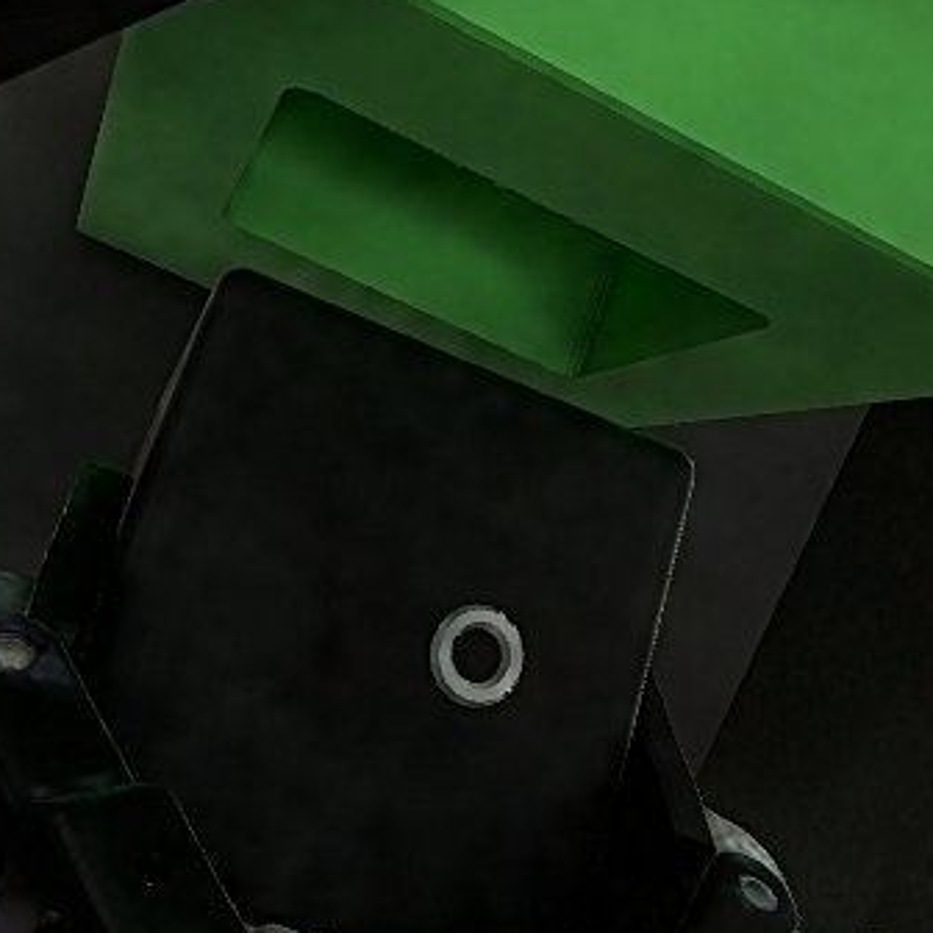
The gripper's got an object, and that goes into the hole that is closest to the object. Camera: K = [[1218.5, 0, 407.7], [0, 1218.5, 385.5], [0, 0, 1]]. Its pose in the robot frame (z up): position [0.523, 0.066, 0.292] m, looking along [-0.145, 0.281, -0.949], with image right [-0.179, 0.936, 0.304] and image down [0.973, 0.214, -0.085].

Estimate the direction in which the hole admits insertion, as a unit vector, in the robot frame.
[-0.98, 0.18, 0.00]
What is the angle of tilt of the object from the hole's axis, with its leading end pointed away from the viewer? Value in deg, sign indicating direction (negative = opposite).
7
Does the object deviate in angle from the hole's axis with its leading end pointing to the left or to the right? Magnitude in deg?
Left, 3 degrees
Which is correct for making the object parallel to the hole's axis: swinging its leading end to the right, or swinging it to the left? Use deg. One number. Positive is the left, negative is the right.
-3
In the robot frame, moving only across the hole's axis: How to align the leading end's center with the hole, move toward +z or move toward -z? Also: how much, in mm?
+z, 9.2 mm
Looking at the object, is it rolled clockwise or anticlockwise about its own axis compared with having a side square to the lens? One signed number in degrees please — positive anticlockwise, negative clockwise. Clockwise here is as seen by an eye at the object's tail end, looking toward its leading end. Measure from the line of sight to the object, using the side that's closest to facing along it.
-15
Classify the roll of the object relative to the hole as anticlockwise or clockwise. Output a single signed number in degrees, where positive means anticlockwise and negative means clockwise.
1
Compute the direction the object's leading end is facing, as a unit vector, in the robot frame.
[-0.98, 0.16, -0.13]
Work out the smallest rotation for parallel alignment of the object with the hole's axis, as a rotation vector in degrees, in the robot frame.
[1, 8, -1]
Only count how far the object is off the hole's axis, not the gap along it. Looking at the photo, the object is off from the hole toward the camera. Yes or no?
No
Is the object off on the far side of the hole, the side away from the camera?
Yes
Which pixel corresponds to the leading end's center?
(405, 412)
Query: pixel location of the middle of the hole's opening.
(463, 263)
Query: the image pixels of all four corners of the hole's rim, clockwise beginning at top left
(294, 82), (797, 331), (570, 378), (204, 211)
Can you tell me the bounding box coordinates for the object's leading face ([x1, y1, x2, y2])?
[159, 255, 717, 515]
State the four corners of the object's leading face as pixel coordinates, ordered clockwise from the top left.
(238, 255), (717, 459), (516, 515), (159, 375)
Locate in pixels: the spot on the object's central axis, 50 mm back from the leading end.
(310, 714)
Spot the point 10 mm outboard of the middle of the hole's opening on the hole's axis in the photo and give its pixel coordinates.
(442, 320)
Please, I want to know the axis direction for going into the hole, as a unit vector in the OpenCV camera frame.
[0.35, -0.92, 0.19]
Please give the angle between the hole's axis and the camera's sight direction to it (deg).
73 degrees
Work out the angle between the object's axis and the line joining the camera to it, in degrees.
73 degrees
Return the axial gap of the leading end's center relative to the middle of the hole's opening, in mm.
24.2 mm
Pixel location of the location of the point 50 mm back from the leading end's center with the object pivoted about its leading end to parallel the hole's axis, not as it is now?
(294, 708)
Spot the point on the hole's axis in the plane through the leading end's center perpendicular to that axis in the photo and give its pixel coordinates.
(411, 403)
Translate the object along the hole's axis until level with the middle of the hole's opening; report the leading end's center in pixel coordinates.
(455, 279)
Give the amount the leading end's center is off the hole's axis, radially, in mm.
9.5 mm
